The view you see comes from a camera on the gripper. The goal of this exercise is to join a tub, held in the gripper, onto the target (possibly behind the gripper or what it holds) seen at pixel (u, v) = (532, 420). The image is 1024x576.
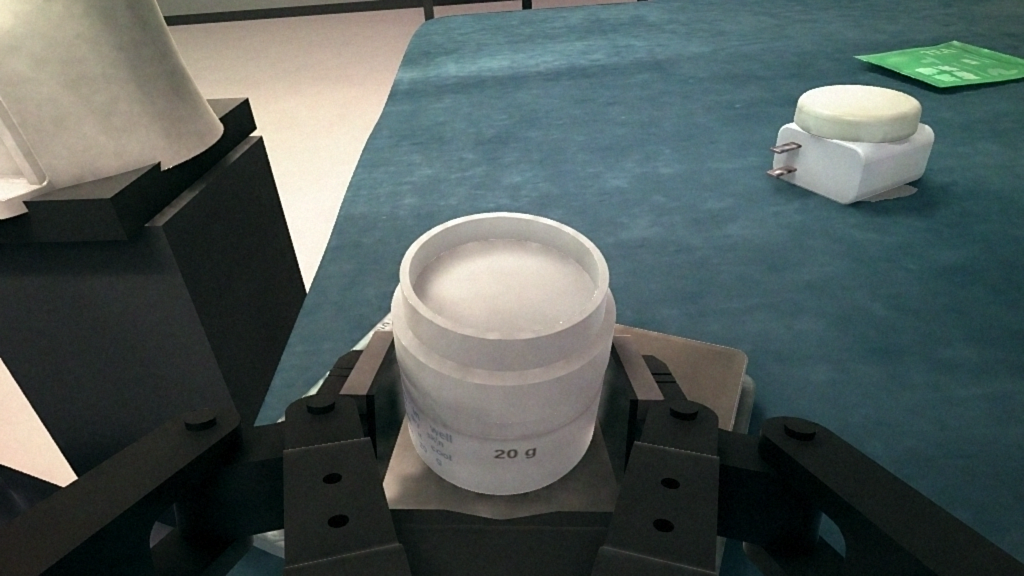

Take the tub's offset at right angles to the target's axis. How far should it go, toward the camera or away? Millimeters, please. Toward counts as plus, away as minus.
-5.0 mm
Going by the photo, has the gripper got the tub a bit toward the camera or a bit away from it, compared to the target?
A bit toward the camera, 5.0 mm.
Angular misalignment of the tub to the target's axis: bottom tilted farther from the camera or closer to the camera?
Farther
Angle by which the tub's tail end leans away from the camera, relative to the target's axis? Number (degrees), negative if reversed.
-6
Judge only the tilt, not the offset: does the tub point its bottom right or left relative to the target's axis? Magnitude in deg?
Left, 5°
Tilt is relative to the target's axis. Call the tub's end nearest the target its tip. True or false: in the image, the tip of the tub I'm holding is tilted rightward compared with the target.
False
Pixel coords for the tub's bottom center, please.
(501, 418)
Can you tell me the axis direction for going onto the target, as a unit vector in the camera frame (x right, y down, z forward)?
[0.06, 0.84, 0.54]
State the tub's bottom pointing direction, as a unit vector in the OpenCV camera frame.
[-0.03, 0.78, 0.63]
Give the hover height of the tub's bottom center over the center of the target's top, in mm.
6.4 mm
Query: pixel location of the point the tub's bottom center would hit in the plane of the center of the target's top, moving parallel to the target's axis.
(503, 435)
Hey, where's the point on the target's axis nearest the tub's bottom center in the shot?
(531, 402)
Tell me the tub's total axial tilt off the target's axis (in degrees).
8°
